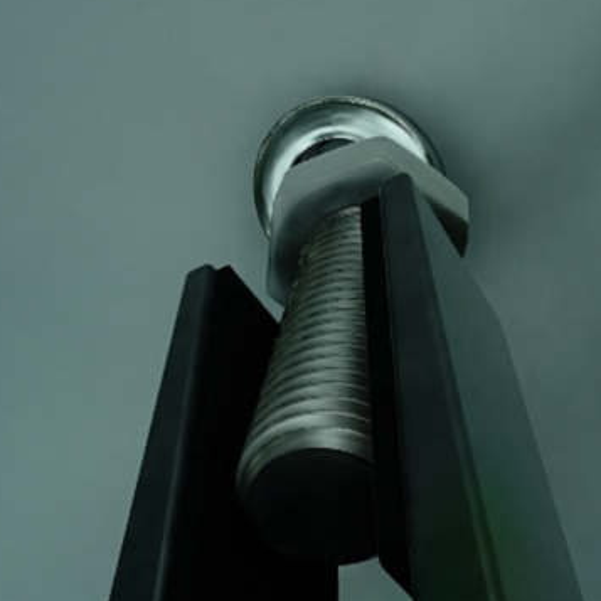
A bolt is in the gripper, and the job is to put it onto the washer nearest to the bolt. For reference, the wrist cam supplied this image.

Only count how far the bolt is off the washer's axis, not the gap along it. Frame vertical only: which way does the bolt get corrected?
Toward the top
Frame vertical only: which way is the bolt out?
Toward the bottom
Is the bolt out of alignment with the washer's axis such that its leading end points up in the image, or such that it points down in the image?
Up
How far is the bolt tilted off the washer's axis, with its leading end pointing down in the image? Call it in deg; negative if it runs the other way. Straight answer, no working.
-9
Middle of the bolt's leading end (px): (370, 228)
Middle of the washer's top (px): (343, 197)
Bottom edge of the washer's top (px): (344, 293)
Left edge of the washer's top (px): (250, 190)
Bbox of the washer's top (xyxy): [251, 97, 440, 291]
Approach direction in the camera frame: [0.32, -0.31, 0.90]
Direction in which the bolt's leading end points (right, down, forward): [0.06, -0.47, 0.88]
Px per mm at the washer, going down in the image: 5.4
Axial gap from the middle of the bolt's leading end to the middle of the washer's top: 15 mm
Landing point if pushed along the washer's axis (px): (397, 206)
